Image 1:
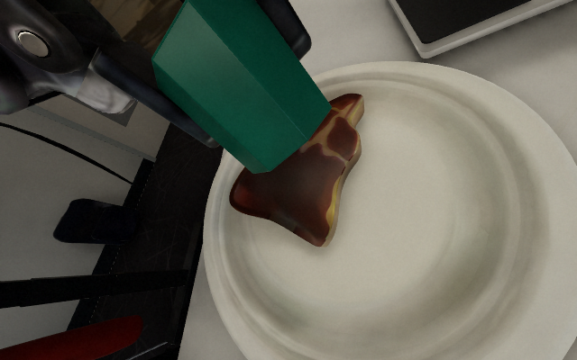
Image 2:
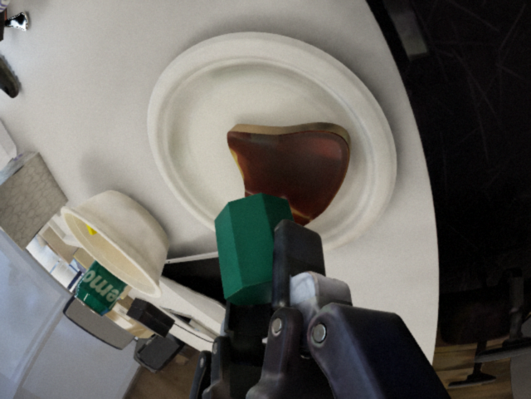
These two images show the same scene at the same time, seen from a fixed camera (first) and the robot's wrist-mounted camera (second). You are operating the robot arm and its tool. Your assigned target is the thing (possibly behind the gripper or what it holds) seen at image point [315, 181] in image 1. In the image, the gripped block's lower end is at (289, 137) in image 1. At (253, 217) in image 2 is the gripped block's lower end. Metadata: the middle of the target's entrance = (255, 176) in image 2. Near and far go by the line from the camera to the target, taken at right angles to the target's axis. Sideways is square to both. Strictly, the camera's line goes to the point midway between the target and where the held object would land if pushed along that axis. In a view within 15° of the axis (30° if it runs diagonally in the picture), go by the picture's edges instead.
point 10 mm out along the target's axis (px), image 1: (308, 172)
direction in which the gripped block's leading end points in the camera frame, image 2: [-0.21, -0.79, 0.58]
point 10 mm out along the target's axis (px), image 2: (248, 187)
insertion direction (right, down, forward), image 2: [0.33, -0.66, 0.68]
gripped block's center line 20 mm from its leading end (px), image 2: (261, 252)
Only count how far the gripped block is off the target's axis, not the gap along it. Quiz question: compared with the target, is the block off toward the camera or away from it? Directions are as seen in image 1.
Away from it
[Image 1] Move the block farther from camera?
No
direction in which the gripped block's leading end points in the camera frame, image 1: [0.66, 0.64, 0.38]
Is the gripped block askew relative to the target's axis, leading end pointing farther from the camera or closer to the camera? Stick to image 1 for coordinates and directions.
closer
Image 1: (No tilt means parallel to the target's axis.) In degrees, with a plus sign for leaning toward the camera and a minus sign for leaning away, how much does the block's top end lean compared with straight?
-32°
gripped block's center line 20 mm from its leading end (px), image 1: (251, 96)
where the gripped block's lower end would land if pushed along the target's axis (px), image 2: (268, 188)
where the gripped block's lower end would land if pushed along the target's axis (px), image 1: (309, 163)
